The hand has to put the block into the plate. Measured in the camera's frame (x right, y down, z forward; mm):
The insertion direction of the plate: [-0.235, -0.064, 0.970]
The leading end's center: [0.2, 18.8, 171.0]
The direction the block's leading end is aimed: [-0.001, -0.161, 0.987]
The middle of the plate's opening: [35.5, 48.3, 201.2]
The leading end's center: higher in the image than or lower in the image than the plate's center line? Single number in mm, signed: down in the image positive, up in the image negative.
-31.4

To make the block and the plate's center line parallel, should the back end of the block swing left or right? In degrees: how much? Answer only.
Right, 14°

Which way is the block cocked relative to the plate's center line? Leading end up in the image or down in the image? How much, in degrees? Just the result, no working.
Up, 5°

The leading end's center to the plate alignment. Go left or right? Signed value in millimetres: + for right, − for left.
40.9
